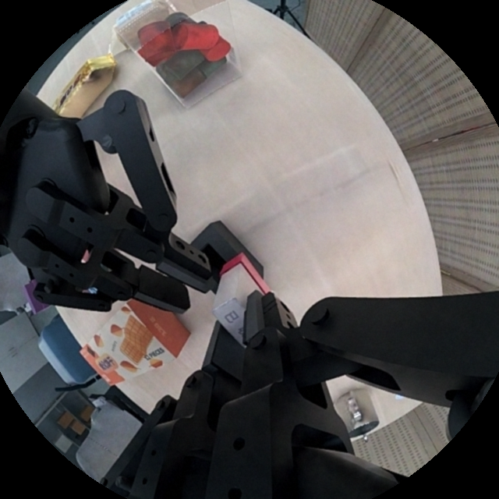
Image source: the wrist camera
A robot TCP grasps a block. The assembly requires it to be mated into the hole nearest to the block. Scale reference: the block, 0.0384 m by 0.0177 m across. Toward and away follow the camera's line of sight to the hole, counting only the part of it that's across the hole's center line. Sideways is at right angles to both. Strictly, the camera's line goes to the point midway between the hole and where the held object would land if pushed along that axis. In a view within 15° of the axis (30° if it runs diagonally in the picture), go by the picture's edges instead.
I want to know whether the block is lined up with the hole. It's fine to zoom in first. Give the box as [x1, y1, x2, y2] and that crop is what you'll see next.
[140, 130, 350, 340]
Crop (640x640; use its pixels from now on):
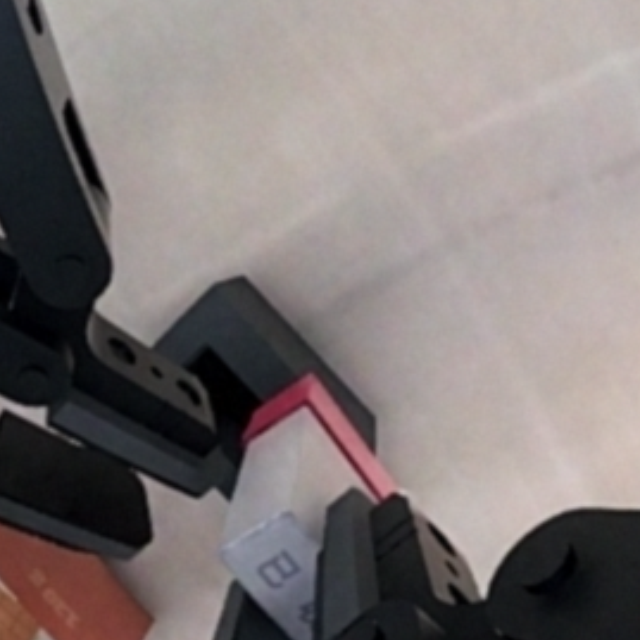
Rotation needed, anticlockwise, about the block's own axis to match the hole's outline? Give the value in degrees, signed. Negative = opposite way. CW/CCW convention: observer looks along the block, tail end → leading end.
7.5
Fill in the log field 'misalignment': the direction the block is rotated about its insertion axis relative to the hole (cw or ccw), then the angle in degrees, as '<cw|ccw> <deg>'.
cw 7.5
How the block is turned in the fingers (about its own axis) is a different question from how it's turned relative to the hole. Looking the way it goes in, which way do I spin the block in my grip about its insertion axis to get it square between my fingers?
Counterclockwise
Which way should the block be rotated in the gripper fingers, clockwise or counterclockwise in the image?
Counterclockwise
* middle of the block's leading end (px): [328, 454]
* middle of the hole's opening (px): [229, 415]
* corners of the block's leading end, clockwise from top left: [252, 412], [312, 371], [401, 492], [343, 528]
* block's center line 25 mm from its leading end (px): [326, 497]
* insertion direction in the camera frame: [0.08, -0.21, 0.97]
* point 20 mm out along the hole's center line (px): [211, 438]
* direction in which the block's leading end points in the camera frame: [0.01, -0.21, 0.98]
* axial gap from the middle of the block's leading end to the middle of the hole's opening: 27.5 mm
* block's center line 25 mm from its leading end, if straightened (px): [318, 497]
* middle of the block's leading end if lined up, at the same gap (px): [203, 447]
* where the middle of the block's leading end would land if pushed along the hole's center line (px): [336, 420]
